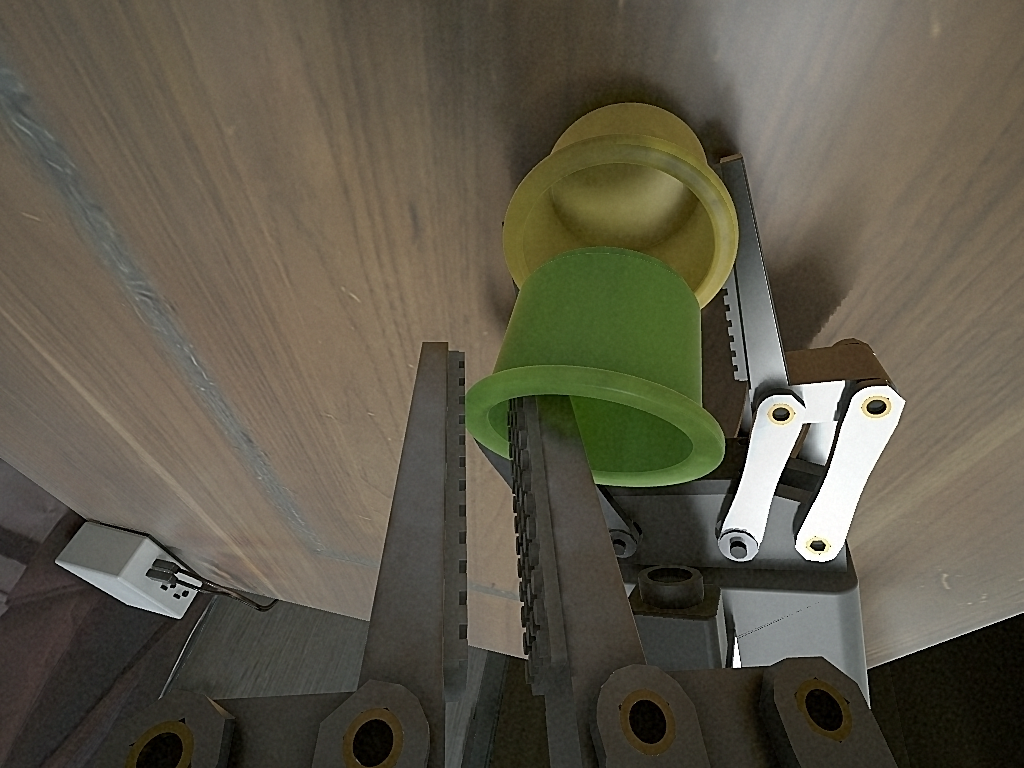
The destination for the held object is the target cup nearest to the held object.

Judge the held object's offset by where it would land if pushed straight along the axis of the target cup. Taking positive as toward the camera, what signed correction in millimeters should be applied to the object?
+1.9 mm

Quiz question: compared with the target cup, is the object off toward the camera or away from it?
Away from it

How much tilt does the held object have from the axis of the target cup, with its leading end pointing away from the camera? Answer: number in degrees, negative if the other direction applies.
-13

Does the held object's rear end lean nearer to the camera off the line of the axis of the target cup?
no
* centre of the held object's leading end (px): (607, 302)
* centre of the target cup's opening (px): (613, 255)
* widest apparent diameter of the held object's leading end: 166 px
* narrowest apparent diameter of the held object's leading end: 99 px
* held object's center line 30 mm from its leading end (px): (588, 424)
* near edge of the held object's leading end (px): (615, 246)
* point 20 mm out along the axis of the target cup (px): (606, 311)
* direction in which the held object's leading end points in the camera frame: [0.21, -0.88, 0.44]
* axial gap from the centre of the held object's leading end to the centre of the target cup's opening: 14.7 mm
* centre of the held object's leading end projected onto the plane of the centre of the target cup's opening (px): (613, 262)
